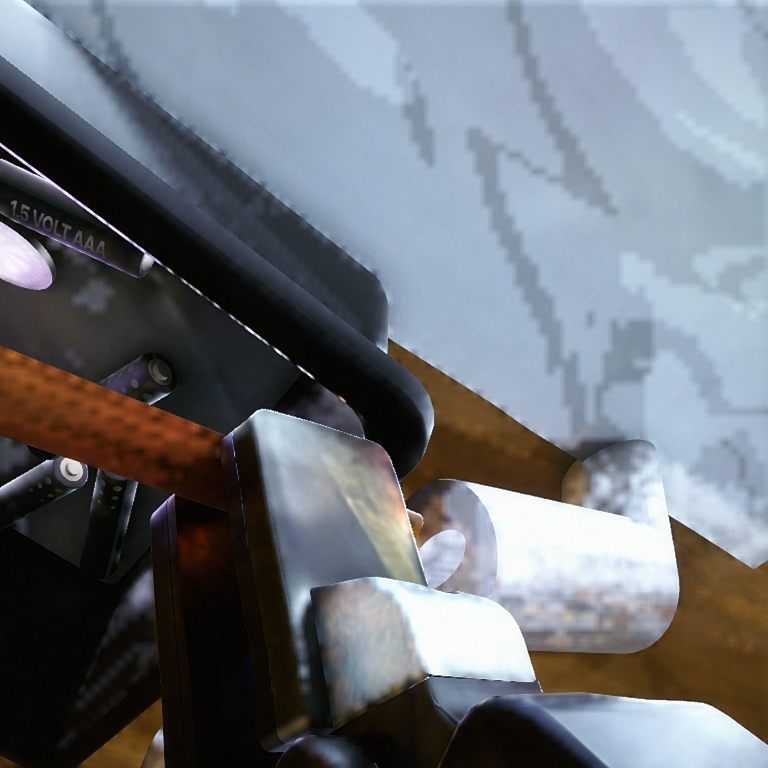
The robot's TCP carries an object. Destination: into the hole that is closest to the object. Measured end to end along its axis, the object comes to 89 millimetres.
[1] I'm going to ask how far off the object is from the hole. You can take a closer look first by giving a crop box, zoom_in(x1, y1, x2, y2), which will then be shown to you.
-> zoom_in(80, 310, 530, 760)
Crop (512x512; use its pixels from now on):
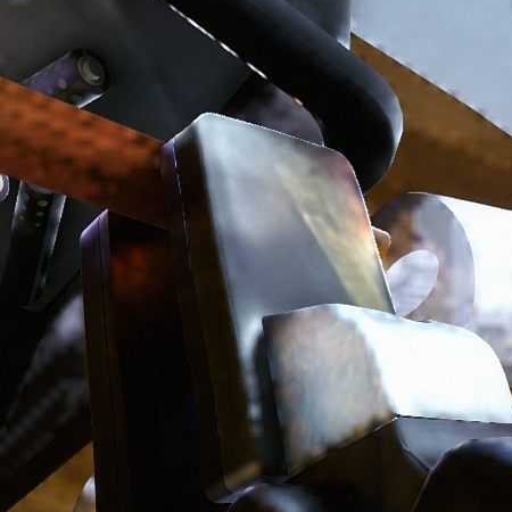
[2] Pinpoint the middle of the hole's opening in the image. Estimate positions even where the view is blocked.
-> [405, 284]
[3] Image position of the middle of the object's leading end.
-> [364, 260]
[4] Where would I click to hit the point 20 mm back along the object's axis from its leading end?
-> [239, 214]
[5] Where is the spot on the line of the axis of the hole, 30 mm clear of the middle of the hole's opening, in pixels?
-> [224, 261]
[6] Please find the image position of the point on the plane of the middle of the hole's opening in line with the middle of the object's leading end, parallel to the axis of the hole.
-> [422, 268]
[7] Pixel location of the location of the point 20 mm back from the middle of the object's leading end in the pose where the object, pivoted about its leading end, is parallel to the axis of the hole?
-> [236, 241]
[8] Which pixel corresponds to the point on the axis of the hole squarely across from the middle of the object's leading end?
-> [347, 277]
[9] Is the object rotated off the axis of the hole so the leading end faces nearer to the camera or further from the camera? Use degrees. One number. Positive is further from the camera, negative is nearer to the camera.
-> -2
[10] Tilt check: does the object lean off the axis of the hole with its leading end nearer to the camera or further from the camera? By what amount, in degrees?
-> 2 degrees nearer
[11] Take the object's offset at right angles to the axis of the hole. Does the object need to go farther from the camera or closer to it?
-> Farther from the camera, by 3 mm.
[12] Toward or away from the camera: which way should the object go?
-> Away from the camera
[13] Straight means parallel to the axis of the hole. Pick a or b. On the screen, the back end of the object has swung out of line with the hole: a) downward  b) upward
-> b
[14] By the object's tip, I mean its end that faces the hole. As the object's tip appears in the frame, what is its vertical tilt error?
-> Tip tilted down
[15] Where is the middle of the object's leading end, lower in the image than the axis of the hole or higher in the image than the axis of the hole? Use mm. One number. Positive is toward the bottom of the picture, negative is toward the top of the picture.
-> -2
